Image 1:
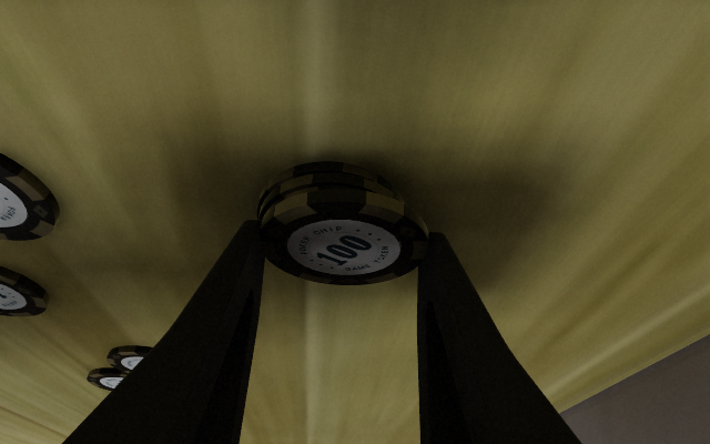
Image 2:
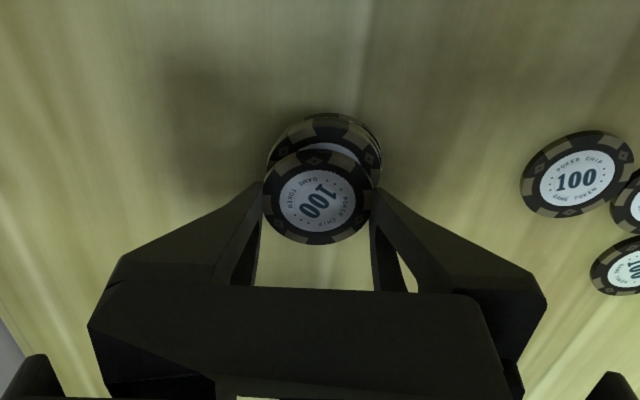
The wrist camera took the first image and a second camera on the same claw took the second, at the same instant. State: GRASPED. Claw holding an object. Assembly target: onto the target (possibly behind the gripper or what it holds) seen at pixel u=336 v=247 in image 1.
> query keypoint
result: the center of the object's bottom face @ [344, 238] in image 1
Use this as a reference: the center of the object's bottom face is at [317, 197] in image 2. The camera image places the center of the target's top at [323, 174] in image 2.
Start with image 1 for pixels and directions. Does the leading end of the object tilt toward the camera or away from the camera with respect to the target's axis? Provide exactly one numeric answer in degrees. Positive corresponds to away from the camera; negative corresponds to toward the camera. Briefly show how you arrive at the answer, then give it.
If it were straight, the object would be seen about 54° from end-on
It's seen about 59° from end-on
Its back end leans 59 - 54 = 5° away from the camera, so its leading end points toward the camera
So: -5

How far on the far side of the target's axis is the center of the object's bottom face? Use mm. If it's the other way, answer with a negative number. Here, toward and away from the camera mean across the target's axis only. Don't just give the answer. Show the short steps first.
Image 1: leading end at [344, 238], target at [336, 247]
Image 2: leading end at [317, 197], target at [323, 174]
Let g be the gap along the axis, d the offset away from image 1's camera, and s the offset to the right in image 1
s ≈ 1.8 mm
In image 1 it looks -2.1 mm out along the axis: 0.82 g + 0.57 d - 0.01 s = -2.1
In image 2 it looks 7.9 mm out along the axis: 0.61 g - 0.79 d - 0.07 s = 7.9
Solving: g = 2.9 mm, d = -7.9 mm
So: -7.9

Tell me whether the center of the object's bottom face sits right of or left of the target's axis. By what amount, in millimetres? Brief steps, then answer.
Leading end at [344, 238], target at [336, 247]
Gap along the axis ≈ 2.9 mm
Pushed straight on, it lands at [344, 229]
Its miss has a component of 7.0 px right
Scale that way ≈ 3.93 px/mm
Offset = 7.0 / 3.93 = 1.8 mm
So: right, 1.8 mm

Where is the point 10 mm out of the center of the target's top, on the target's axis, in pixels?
[334, 280]

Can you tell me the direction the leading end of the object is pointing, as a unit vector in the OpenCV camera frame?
[0.02, -0.84, 0.54]

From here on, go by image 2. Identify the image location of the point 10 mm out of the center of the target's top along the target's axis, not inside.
[324, 193]

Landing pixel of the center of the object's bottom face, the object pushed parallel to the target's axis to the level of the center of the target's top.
[317, 192]

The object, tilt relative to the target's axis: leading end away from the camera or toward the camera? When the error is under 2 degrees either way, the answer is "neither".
away

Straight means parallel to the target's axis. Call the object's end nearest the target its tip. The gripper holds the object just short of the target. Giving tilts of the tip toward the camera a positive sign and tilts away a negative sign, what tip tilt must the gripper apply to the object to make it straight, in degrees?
+5°
